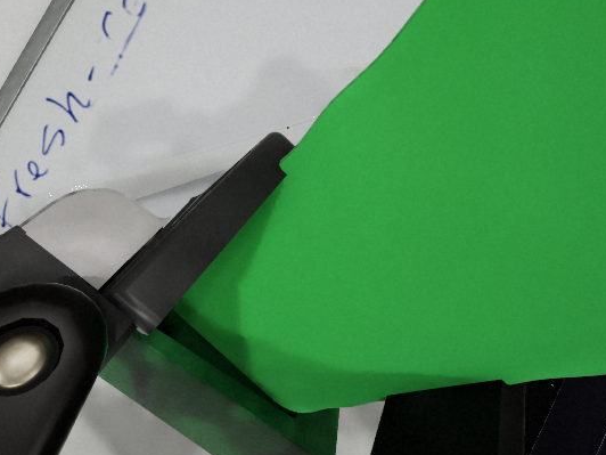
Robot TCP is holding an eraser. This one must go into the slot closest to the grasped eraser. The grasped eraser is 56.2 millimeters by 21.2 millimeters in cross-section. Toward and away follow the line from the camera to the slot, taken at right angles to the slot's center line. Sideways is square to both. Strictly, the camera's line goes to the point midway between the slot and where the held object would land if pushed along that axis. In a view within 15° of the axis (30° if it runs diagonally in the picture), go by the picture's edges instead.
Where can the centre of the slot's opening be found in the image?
[233, 341]
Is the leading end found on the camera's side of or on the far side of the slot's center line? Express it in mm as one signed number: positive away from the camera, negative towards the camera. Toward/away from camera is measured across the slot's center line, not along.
-2.6
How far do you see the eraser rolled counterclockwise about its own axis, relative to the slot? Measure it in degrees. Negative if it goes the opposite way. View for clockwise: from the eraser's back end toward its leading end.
-1
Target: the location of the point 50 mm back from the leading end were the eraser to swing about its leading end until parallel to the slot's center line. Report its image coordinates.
[311, 218]
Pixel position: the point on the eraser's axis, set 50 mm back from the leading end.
[352, 267]
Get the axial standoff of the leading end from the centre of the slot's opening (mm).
11.0 mm
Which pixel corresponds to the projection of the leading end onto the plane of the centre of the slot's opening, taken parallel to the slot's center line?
[228, 345]
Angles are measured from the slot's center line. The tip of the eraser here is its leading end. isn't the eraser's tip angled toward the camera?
no
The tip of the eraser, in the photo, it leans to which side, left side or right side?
left
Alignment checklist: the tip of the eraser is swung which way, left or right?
left
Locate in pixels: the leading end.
[238, 328]
